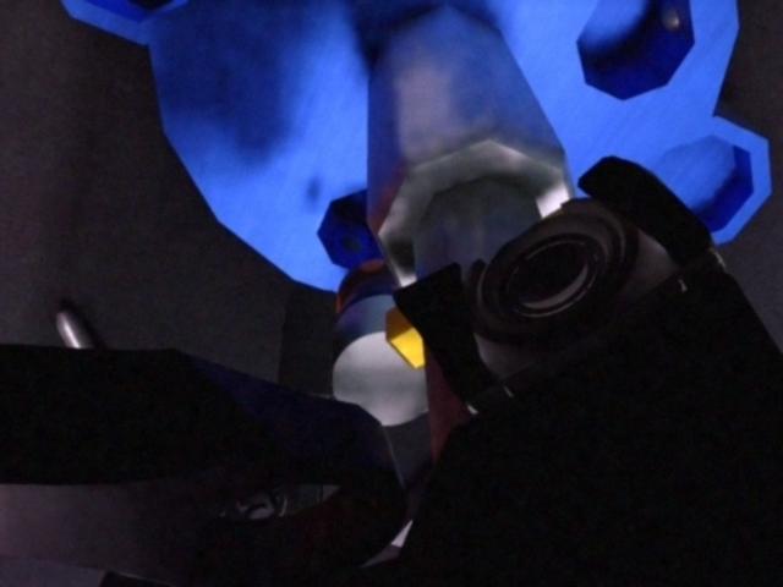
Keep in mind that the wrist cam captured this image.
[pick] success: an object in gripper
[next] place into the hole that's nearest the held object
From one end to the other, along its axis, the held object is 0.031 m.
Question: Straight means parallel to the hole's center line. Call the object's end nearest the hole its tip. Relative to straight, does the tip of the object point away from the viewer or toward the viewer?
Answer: away
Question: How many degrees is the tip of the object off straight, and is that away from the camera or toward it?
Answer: 10°, away from the camera
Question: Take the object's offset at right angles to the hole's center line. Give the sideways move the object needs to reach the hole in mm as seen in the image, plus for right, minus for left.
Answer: -2.6 mm
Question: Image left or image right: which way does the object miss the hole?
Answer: Image right
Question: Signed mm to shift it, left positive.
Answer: 2.6 mm
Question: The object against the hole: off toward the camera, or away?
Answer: away
